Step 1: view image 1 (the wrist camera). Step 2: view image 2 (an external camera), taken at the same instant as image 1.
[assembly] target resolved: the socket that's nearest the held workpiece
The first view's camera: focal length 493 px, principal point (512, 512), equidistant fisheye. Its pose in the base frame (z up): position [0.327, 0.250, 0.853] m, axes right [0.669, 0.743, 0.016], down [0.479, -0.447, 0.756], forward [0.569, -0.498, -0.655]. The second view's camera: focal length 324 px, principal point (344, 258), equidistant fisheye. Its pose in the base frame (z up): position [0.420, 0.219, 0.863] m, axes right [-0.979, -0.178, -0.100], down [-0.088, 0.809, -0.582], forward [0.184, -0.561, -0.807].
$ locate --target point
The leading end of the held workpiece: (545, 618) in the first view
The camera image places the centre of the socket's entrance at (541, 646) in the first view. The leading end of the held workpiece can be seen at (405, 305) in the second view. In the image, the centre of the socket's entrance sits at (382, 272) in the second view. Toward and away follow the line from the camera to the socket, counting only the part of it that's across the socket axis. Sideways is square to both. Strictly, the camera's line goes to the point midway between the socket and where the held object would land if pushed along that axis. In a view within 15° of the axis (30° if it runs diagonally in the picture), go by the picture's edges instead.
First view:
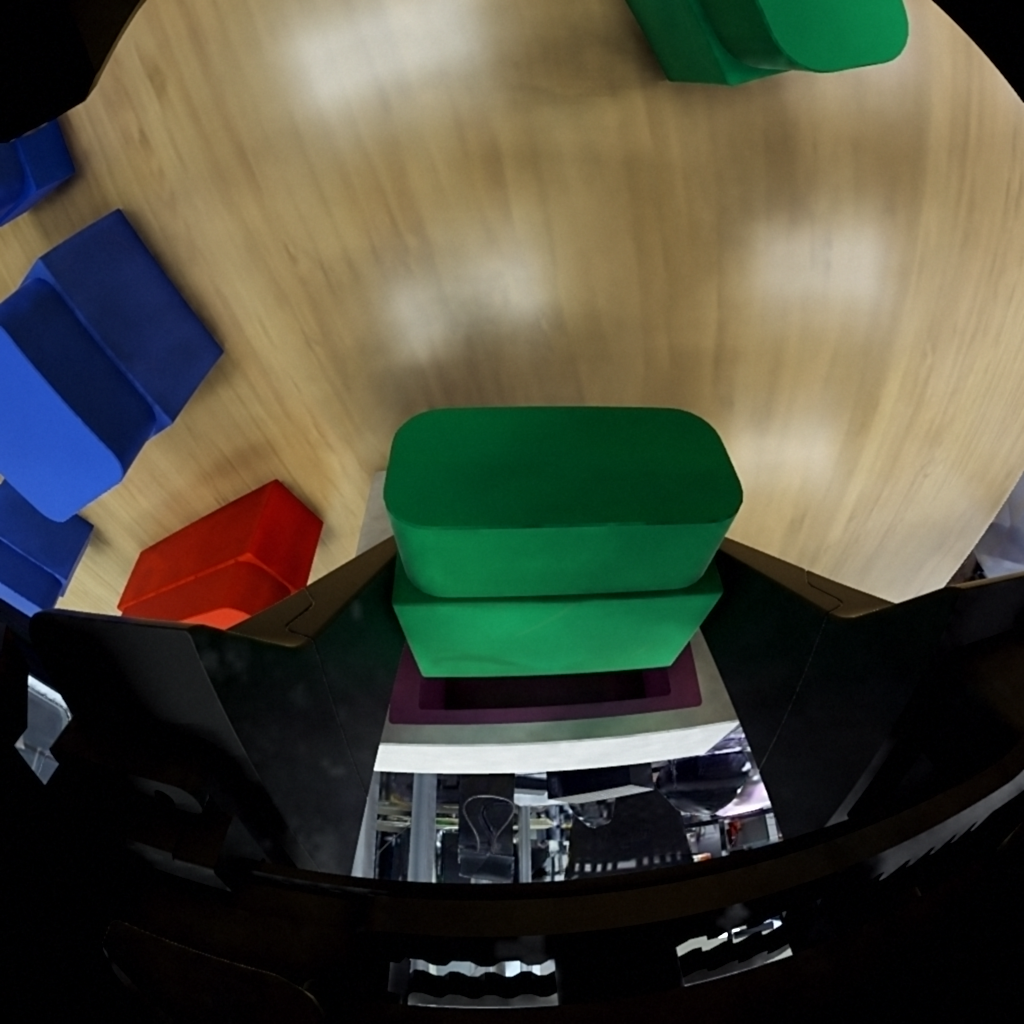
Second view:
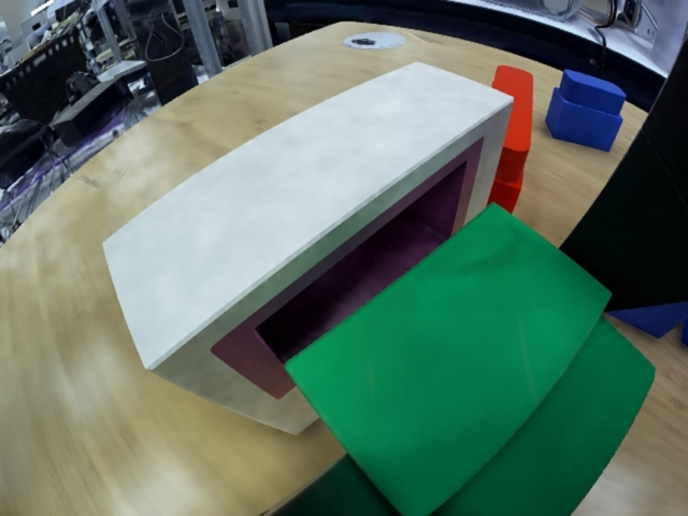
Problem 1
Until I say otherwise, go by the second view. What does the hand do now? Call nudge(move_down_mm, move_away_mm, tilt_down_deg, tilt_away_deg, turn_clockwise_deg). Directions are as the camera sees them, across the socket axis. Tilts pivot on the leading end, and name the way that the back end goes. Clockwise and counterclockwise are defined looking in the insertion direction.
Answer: nudge(-2.7, -2.7, -4, 4, 1)
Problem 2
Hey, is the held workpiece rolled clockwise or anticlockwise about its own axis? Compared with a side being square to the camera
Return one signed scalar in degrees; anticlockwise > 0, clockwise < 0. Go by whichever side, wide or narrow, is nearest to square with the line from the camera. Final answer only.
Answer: -20.7
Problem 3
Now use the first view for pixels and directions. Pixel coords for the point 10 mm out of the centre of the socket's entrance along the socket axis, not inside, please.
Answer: (540, 630)
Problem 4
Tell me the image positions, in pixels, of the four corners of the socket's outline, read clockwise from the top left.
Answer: (426, 598), (650, 584), (671, 695), (418, 709)
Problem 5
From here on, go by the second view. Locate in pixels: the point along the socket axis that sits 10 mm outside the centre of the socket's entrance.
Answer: (411, 297)
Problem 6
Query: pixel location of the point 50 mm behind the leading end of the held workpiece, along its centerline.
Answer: (551, 448)
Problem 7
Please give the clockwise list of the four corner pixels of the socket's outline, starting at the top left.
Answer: (251, 331), (467, 158), (449, 241), (296, 379)
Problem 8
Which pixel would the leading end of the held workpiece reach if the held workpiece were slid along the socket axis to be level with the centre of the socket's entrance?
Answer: (378, 283)
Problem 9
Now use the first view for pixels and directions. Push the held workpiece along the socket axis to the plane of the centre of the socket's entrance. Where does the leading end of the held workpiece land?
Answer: (546, 634)
